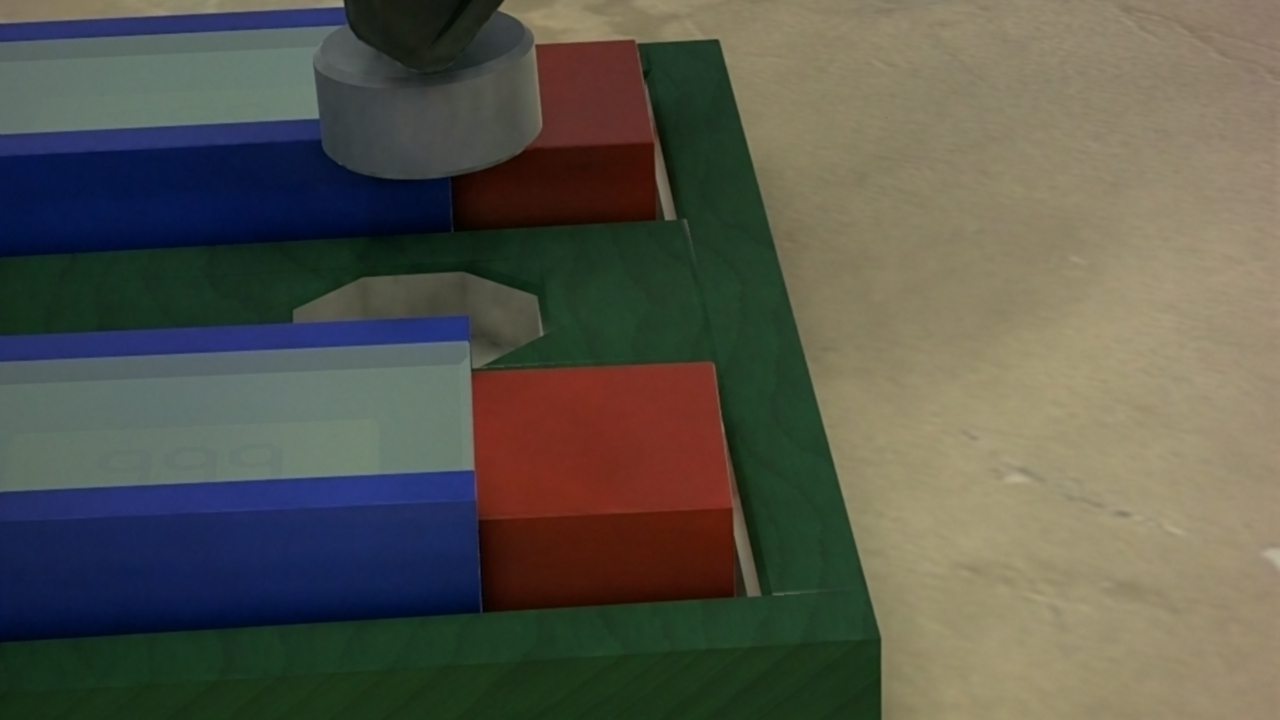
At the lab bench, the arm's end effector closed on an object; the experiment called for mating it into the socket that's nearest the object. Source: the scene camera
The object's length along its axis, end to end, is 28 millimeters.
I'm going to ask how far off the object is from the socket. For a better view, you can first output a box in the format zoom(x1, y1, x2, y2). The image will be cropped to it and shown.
zoom(180, 80, 670, 570)
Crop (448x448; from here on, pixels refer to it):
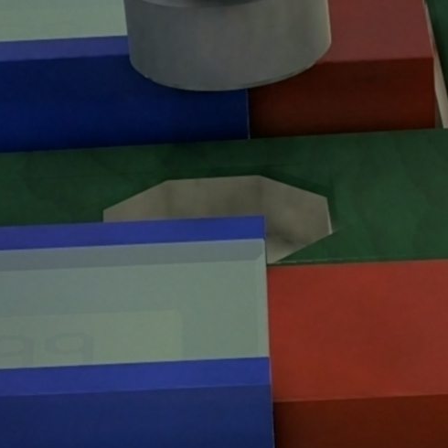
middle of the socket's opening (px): [216, 216]
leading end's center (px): [231, 55]
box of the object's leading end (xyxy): [131, 18, 331, 93]
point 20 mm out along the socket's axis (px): [209, 72]
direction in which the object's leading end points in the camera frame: [0.08, 0.91, 0.41]

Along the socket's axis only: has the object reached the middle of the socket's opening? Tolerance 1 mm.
no
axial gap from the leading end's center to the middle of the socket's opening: 18.1 mm
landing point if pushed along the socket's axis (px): [237, 183]
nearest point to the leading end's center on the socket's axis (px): [209, 85]

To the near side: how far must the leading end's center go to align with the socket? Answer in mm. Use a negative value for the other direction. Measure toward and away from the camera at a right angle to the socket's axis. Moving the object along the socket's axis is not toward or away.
10.0

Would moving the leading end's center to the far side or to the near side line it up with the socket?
near side

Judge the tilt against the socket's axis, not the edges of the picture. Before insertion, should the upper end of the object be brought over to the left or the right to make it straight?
right

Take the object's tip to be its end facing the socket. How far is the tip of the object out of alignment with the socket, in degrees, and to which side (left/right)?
2.8 degrees, right
